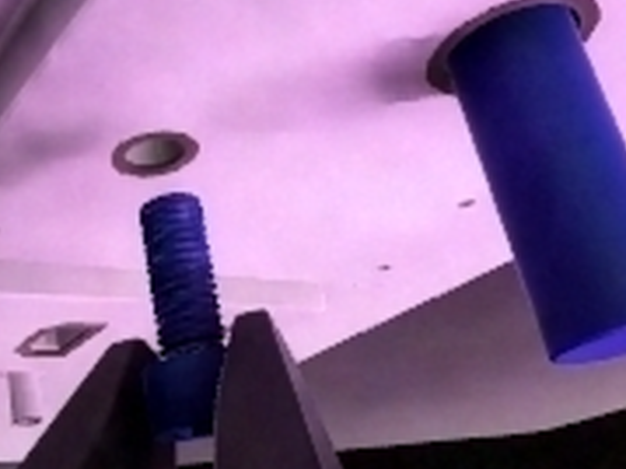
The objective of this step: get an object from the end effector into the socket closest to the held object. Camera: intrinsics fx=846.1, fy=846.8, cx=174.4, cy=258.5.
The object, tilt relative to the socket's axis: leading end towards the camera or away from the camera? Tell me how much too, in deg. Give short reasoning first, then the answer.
If it were straight, the object would be seen about 65° from end-on
It's seen about 66° from end-on
Its back end leans 66 - 65 = 1° away from the camera, so its leading end points towards the camera
Answer: 1 degree towards
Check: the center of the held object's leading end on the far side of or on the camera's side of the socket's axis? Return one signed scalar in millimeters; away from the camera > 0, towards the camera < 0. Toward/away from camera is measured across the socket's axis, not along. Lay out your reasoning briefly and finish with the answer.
Leading end at [170, 206], socket at [155, 155]
Gap along the axis ≈ 12.7 mm
Pushed straight in, it lands at [153, 120]
Its miss has a component of 34.5 px towards the camera
Scale that way ≈ 3.67 px/mm
Offset = 34.5 / 3.67 = 9.4 mm
Answer: -9.4
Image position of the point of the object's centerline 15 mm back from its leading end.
[189, 319]
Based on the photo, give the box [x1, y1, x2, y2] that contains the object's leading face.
[138, 192, 201, 220]
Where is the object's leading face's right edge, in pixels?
[202, 201]
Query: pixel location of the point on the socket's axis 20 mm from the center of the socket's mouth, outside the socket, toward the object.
[179, 285]
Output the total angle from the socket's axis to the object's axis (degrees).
2
